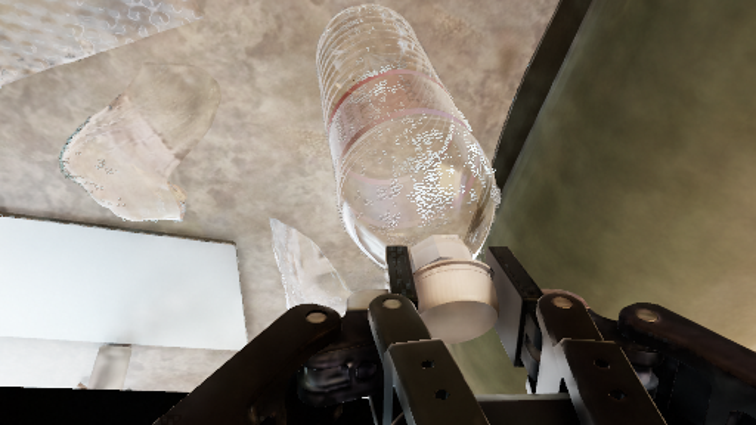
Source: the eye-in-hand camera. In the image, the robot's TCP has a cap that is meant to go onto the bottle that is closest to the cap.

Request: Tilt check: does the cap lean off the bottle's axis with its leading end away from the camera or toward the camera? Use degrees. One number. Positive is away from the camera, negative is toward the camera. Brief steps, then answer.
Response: Leading end at x=448, y=285
10 mm back along its center line: x=454, y=312
If it were straight, that would be at x=456, y=310
The difference has a component of 2.0 px away from the camera
At about 1.92 px/mm, that's 2.0 / 1.92 = 1.0 mm
Its rear end leans asin(1.0 / 10) = 6° that way, so its leading end points toward the camera
Final answer: -6
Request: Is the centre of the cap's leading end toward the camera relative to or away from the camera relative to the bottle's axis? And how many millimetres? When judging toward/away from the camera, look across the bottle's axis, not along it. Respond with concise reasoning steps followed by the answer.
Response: Leading end at x=448, y=285, bottle at x=443, y=280
Gap along the axis ≈ 11.2 mm
Pushed straight on, it lands at x=439, y=260
Its miss has a component of 20.1 px toward the camera
Scale that way ≈ 1.88 px/mm
Offset = 20.1 / 1.88 = 10.7 mm
Final answer: 10.7 mm toward
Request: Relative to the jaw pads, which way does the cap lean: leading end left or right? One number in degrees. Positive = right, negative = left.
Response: -4
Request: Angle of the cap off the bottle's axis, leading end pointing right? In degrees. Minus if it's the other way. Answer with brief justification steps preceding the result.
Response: Leading end at x=448, y=285
10 mm back along its center line: x=454, y=312
If it were straight, that would be at x=456, y=310
The difference has a component of 3.1 px left
At about 3.25 px/mm, that's 3.1 / 3.25 = 1.0 mm
Its rear end leans asin(1.0 / 10) = 6° that way, so its leading end points right
Final answer: 6
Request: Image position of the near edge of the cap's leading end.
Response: x=439, y=259
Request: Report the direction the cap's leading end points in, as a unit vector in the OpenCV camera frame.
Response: [-0.09, -0.74, 0.66]
